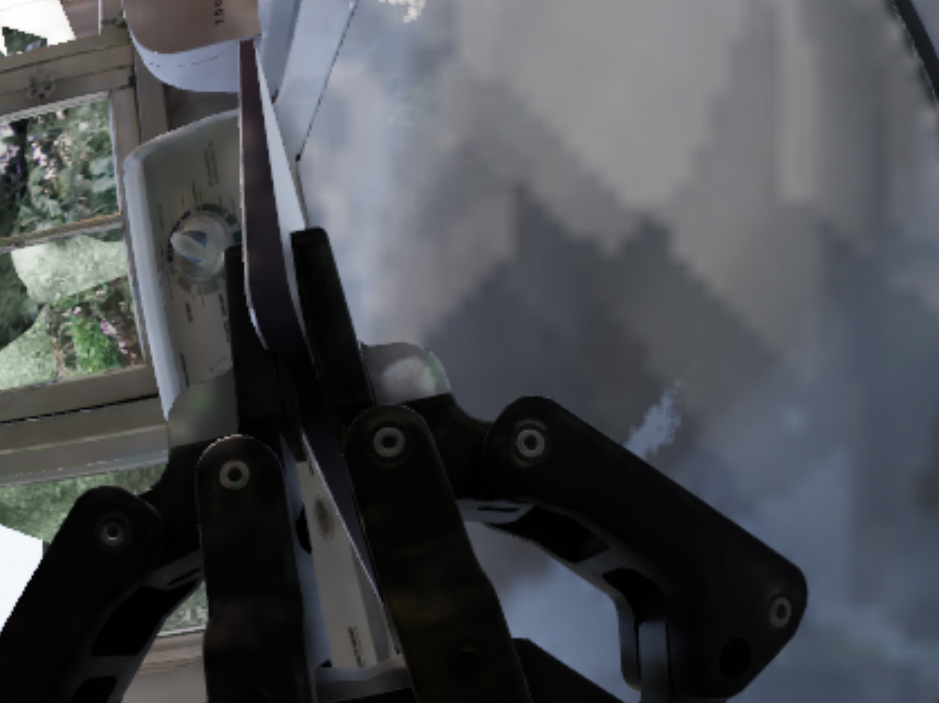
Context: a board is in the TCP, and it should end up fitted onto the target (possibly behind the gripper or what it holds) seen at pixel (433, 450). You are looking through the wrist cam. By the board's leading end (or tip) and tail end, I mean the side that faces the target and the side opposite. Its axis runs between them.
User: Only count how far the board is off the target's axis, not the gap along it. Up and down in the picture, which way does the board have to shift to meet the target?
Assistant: Down

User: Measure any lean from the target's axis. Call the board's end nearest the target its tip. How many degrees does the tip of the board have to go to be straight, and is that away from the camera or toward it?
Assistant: 12.9°, away from the camera

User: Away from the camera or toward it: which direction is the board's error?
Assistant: Toward the camera.

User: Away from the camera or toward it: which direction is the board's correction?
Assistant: Away from the camera.

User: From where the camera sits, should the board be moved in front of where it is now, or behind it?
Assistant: behind
